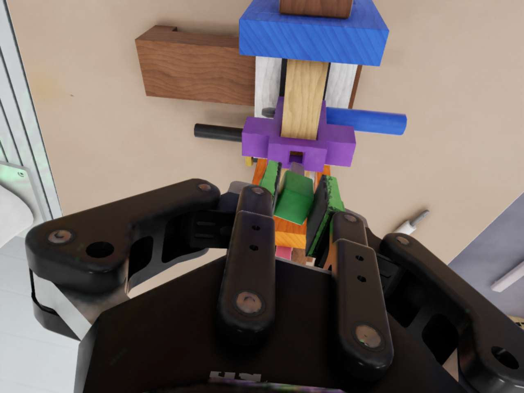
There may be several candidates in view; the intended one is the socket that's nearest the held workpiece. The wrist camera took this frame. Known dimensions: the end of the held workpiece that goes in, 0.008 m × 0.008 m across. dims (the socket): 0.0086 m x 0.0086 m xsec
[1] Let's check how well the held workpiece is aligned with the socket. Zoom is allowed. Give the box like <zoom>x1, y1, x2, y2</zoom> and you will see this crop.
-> <zoom>250, 130, 350, 230</zoom>
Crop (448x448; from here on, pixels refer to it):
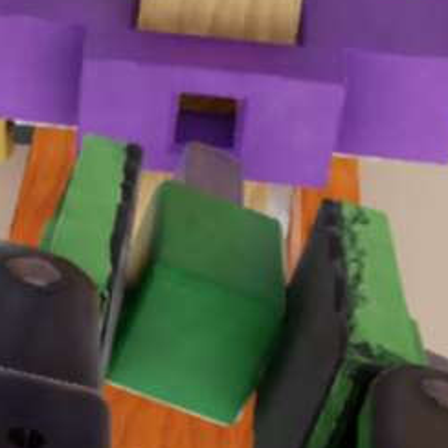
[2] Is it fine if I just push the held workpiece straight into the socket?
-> No. Tilt the held workpiece's back end 14° away from the viewer, pivoting on its leading end. Twist it 16° anticlockwise, as seen from its back end. Then slide it straight in.
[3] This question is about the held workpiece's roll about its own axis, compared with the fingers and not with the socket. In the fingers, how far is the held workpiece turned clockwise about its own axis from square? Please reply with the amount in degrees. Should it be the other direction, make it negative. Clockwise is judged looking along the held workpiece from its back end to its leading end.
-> 6
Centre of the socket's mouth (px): (205, 125)
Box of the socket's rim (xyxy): [169, 94, 243, 156]
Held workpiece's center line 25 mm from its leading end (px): (200, 241)
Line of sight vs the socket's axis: 34°
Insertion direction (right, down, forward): [0.13, -0.65, 0.75]
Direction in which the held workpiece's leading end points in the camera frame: [0.12, -0.46, 0.88]
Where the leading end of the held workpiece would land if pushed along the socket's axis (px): (209, 128)
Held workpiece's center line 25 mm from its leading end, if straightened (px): (195, 283)
